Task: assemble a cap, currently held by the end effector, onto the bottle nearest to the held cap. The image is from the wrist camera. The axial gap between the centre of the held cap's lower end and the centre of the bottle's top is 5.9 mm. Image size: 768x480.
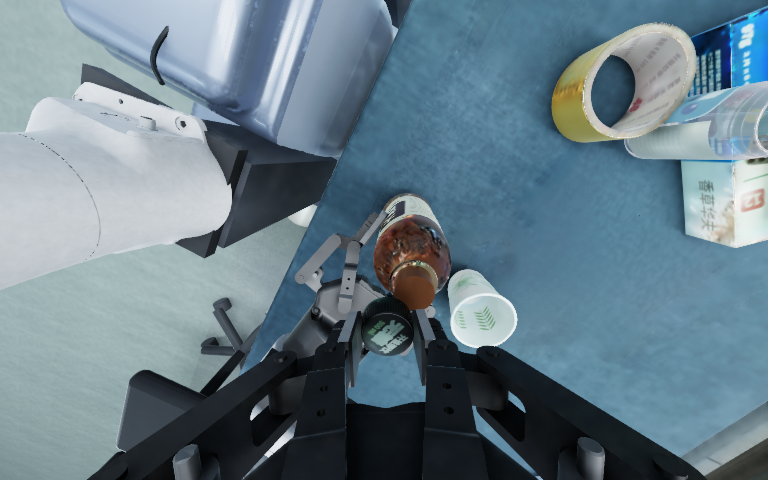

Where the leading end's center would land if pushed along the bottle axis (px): (387,312)
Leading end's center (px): (386,318)
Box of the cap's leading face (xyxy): [362, 296, 411, 339]
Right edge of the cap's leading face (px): (411,319)
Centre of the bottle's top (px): (414,294)
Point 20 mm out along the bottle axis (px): (414,313)
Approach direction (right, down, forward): [0.10, -0.31, 0.94]

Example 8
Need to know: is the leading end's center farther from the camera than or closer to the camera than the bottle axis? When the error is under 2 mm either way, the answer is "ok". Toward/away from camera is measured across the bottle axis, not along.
Farther
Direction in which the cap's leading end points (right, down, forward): [0.01, -0.29, 0.96]
